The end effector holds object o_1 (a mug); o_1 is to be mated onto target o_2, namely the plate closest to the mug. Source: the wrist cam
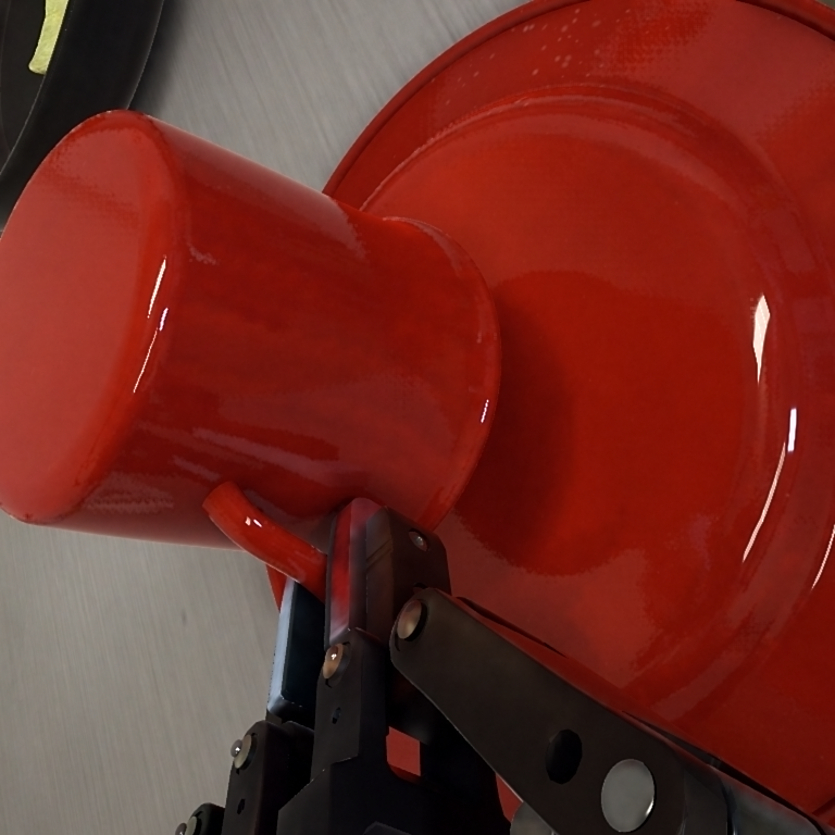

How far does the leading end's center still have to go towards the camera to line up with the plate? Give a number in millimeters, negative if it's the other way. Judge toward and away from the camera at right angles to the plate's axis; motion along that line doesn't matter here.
+6.3

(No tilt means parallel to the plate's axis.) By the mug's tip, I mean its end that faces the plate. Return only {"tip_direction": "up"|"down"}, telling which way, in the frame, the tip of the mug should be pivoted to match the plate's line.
{"tip_direction": "up"}

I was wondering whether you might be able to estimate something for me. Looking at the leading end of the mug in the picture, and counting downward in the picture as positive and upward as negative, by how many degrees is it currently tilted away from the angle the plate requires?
+6°
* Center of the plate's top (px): [471, 410]
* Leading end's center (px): [361, 395]
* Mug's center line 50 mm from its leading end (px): [191, 347]
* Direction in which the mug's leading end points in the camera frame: [0.67, 0.18, 0.71]
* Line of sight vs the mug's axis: 48 degrees
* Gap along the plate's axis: 36.4 mm
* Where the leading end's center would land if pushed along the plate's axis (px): [454, 408]
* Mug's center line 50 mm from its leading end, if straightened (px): [188, 370]
